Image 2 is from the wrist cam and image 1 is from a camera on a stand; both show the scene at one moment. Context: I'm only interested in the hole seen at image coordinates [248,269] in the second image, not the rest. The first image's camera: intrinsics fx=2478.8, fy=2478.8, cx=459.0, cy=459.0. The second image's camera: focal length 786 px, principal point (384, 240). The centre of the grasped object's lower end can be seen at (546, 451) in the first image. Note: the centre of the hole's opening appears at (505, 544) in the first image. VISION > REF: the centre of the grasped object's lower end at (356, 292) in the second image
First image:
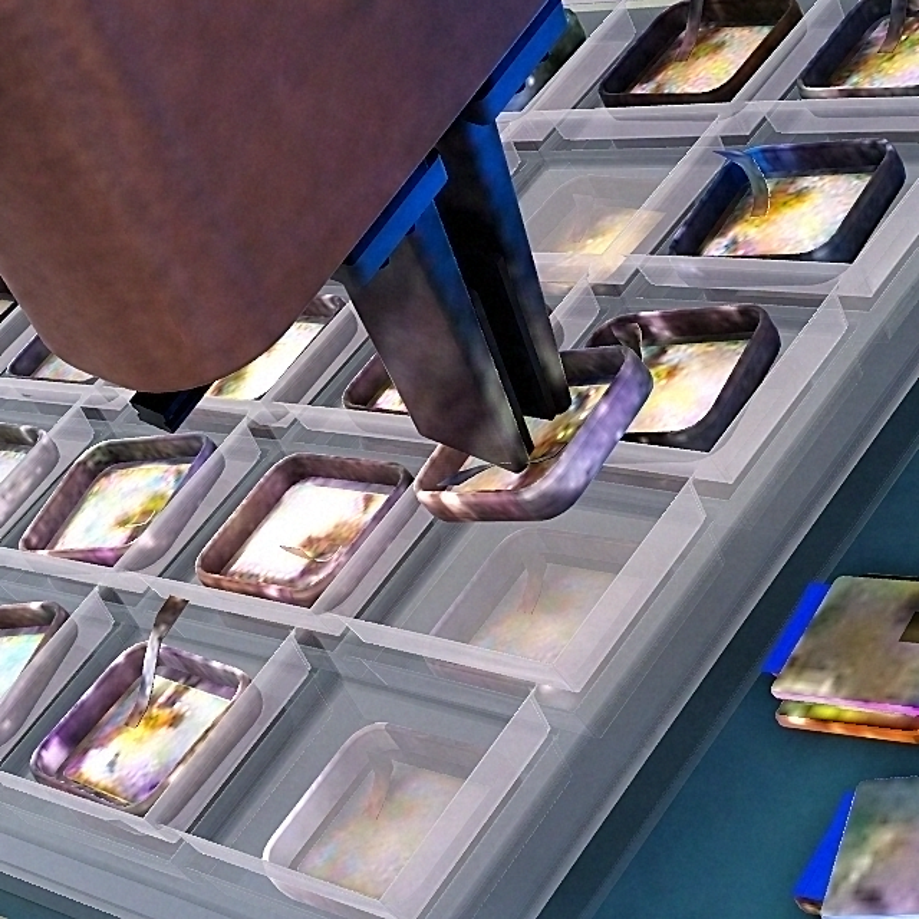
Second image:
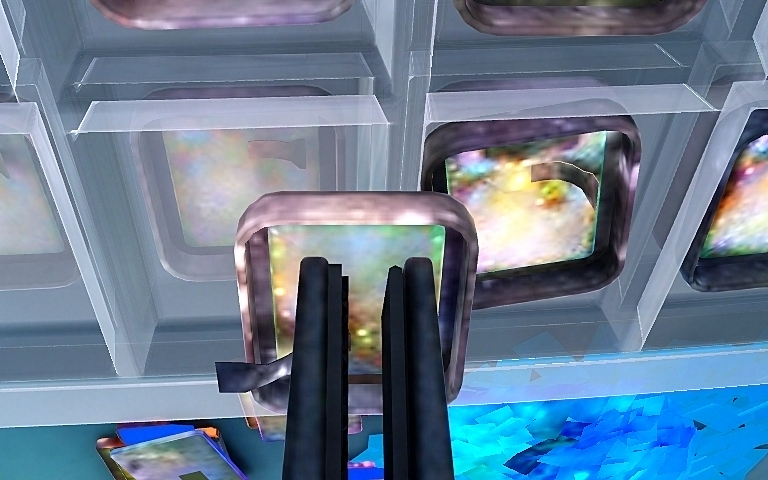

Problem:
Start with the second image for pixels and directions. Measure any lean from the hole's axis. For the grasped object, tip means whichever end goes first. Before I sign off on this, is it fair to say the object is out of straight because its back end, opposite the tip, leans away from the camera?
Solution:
No
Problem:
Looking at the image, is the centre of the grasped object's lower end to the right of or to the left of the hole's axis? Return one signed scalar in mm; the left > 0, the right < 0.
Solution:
-19
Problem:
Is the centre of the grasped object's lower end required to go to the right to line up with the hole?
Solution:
No
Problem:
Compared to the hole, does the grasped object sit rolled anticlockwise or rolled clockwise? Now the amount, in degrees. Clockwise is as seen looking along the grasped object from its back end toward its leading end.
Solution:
0°
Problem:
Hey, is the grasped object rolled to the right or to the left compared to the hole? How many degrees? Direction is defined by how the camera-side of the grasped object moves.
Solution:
0°
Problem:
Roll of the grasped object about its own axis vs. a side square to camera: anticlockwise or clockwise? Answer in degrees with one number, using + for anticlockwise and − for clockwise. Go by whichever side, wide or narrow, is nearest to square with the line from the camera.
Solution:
-1
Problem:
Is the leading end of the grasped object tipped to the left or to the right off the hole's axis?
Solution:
Right
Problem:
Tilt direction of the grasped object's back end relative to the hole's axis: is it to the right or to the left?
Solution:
Left
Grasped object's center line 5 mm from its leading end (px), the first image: (531, 434)
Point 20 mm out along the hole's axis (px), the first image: (456, 472)
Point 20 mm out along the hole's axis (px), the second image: (245, 358)
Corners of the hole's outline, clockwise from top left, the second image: (65, 131), (391, 124), (376, 365), (141, 377)
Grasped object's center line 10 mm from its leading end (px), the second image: (357, 330)
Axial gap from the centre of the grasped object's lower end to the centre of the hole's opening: 6 mm
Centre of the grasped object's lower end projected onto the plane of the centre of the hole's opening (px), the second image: (354, 266)
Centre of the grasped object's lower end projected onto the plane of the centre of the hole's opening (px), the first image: (561, 474)
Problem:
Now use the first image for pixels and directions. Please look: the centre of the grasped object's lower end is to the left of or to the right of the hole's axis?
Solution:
Right
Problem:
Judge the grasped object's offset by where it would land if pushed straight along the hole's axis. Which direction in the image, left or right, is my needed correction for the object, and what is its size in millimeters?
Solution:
Left, 17 mm
